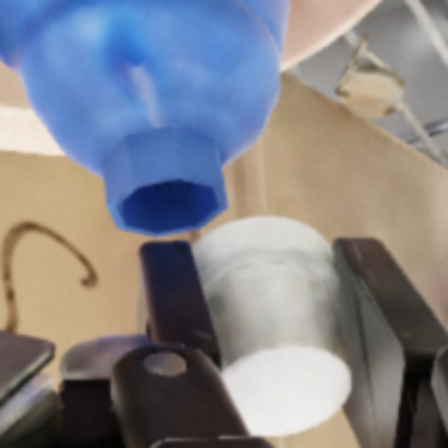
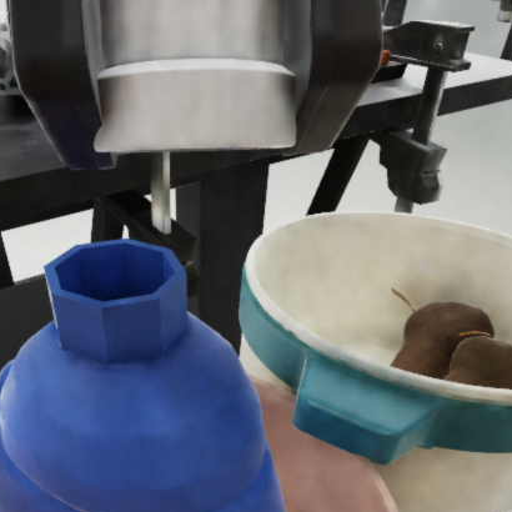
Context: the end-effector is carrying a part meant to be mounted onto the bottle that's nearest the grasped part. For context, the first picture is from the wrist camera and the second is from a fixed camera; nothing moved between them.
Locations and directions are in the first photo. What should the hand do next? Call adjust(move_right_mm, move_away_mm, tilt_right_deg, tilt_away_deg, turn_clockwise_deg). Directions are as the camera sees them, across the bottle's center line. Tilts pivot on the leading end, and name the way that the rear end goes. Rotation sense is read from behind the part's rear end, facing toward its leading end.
adjust(-11.3, 0.6, -2, 18, 0)
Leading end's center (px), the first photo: (252, 274)
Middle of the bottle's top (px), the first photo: (168, 207)
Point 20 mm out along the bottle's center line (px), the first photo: (182, 322)
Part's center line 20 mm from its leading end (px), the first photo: (276, 377)
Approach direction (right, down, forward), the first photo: [-0.06, -0.88, 0.47]
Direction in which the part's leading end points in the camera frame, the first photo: [-0.05, -0.70, 0.72]
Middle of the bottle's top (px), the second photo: (115, 268)
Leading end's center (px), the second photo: (194, 149)
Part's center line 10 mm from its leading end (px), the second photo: (192, 49)
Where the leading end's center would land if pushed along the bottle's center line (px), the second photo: (194, 258)
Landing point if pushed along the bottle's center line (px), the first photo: (239, 194)
